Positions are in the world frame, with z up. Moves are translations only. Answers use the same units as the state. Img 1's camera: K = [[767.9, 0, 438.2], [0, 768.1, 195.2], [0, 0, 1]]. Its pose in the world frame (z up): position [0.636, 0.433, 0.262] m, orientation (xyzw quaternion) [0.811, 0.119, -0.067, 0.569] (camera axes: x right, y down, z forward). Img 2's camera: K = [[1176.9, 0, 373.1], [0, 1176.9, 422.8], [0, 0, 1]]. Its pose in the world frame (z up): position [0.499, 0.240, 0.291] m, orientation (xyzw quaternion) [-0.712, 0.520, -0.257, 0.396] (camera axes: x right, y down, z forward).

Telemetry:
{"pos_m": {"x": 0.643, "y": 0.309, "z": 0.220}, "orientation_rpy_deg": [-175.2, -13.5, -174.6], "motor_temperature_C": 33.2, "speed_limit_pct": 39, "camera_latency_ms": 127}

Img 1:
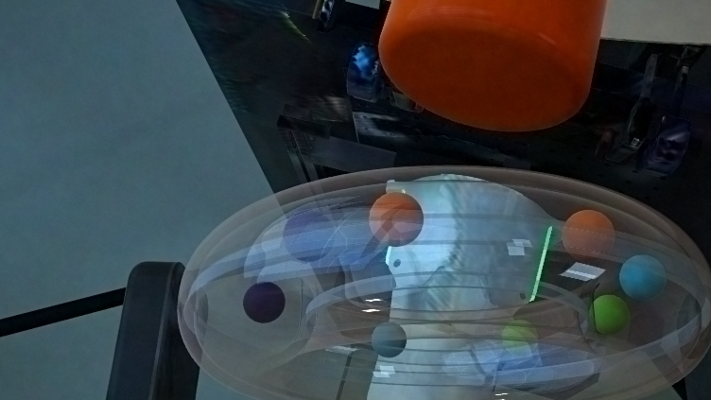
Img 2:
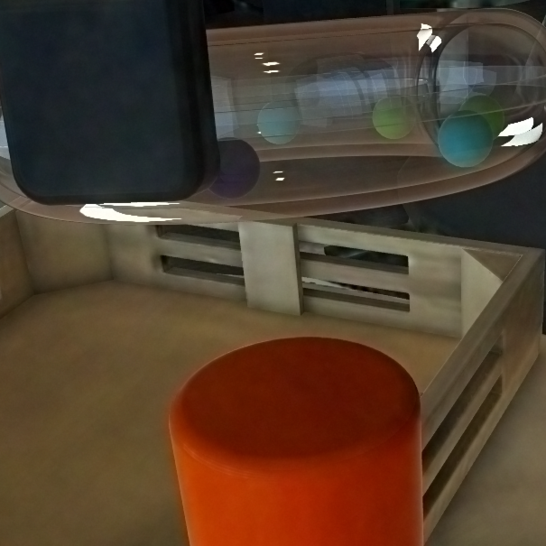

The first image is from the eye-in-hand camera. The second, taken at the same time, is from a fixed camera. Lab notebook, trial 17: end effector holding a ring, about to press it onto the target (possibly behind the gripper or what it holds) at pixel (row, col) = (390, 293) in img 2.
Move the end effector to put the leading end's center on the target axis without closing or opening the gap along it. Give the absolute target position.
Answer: {"x": 0.641, "y": 0.308, "z": 0.220}

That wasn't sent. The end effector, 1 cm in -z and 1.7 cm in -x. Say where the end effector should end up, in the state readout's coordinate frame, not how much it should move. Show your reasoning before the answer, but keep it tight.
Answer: Now at {"x": 0.643, "y": 0.309, "z": 0.220}
Move by {"x": -0.017, "y": 0.000, "z": -0.010}
x: 0.643 - 0.017 = 0.626
y: 0.309 + 0.000 = 0.309
z: 0.220 - 0.010 = 0.210
Answer: {"x": 0.626, "y": 0.309, "z": 0.210}
